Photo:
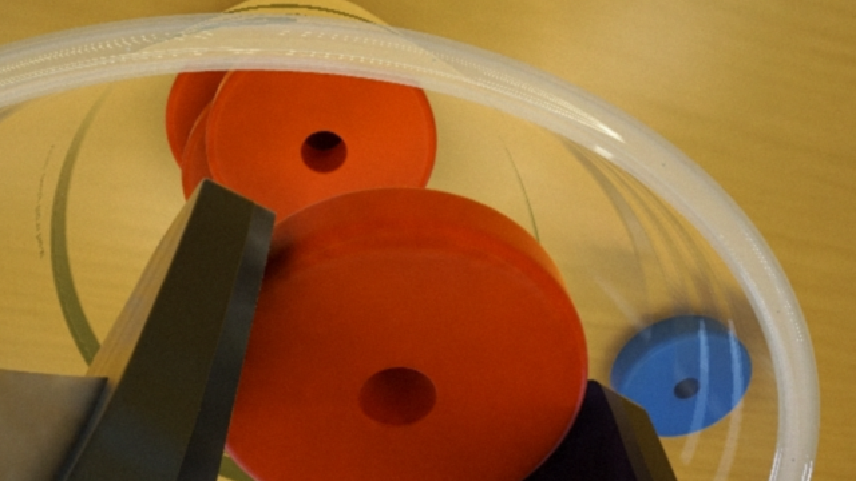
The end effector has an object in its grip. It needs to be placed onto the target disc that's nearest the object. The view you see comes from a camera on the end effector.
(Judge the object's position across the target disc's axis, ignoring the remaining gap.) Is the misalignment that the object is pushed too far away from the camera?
Yes
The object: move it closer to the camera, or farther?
Closer
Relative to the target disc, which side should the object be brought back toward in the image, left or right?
Left
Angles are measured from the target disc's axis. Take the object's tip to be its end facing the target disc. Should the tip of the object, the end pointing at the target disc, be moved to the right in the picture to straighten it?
No
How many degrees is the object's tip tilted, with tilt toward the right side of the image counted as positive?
4°
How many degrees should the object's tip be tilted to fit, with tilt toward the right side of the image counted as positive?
-4°
